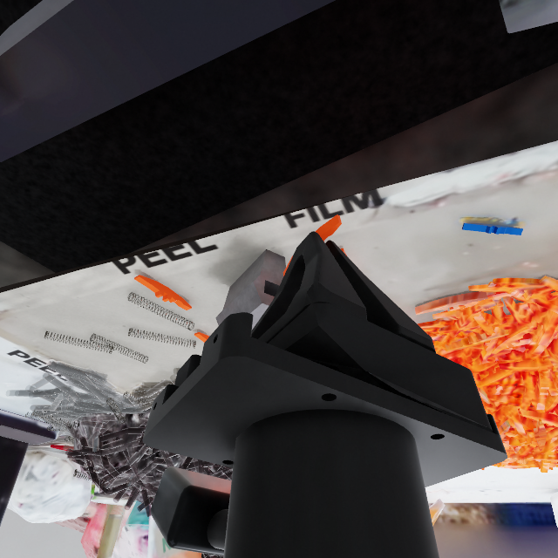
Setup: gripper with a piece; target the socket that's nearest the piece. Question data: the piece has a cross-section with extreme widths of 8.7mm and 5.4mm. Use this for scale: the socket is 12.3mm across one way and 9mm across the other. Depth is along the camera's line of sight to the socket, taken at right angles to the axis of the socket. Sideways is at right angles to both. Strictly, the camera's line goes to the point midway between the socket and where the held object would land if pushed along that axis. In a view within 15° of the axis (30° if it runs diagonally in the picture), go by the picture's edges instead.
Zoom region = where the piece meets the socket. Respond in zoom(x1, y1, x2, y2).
zoom(230, 240, 330, 340)
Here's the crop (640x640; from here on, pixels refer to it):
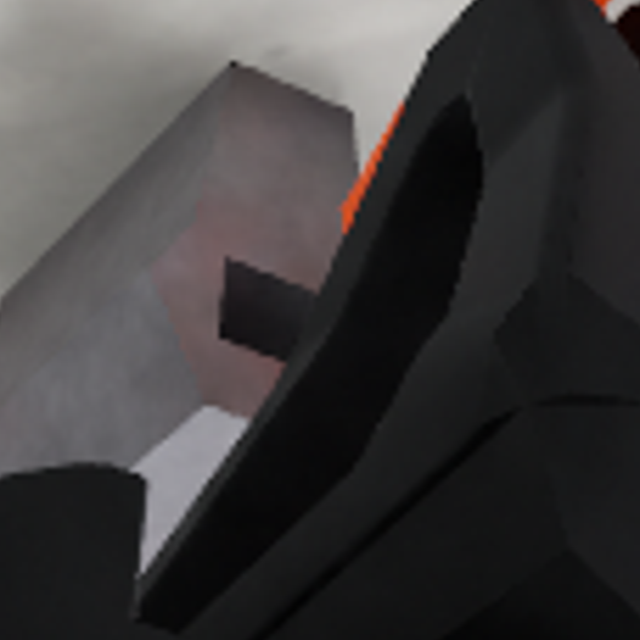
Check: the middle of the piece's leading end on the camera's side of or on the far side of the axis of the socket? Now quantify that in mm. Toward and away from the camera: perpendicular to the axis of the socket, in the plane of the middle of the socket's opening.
Camera's side, 4.4 mm
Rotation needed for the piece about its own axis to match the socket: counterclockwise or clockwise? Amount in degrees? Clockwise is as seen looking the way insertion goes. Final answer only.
Clockwise, 5°
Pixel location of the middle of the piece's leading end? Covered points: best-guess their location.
(350, 235)
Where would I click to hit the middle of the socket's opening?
(279, 319)
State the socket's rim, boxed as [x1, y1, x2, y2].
[218, 256, 339, 381]
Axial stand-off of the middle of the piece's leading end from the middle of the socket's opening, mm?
17.8 mm
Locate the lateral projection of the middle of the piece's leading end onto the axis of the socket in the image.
(388, 225)
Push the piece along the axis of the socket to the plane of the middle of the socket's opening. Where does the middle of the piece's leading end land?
(242, 329)
